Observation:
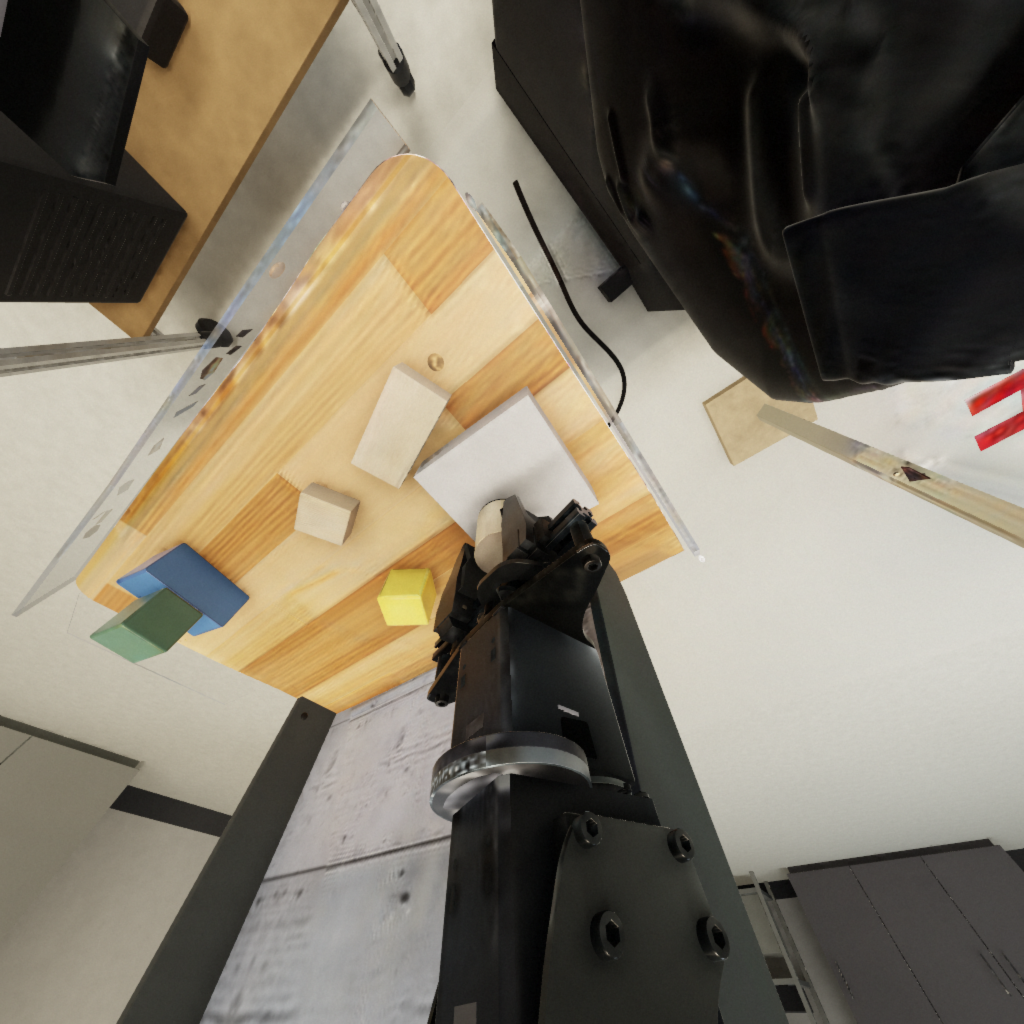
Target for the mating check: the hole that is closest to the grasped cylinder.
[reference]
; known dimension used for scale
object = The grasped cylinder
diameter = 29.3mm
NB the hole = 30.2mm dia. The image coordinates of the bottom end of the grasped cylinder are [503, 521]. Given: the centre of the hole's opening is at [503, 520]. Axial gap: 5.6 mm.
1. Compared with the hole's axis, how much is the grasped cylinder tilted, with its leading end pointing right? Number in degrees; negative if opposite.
-3.0
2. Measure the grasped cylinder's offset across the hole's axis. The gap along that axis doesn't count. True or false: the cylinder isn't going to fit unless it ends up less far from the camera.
False
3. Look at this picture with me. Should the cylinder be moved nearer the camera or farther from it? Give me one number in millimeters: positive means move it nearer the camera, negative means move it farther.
-3.1 mm
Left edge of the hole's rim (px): [477, 519]
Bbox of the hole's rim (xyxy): [478, 498, 529, 541]
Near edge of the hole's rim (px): [505, 498]
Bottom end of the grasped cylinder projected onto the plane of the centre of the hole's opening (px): [503, 516]
